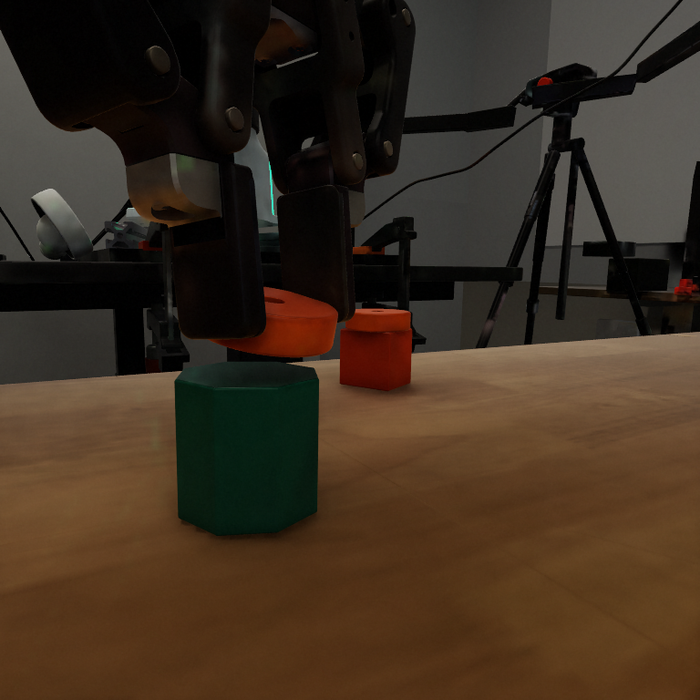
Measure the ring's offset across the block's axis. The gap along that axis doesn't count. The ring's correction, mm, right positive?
-4.2 mm

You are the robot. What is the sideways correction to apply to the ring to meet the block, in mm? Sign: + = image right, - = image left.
-4.2 mm

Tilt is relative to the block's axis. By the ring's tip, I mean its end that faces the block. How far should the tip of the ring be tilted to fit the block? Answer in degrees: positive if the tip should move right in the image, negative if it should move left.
+8°

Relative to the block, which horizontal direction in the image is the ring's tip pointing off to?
Left

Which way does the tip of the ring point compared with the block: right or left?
Left

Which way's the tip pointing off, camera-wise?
Away from the camera.

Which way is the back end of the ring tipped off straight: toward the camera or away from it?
The back end is tipped toward the camera.

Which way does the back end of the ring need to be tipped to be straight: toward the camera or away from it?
The back end needs to be tipped away from the camera.
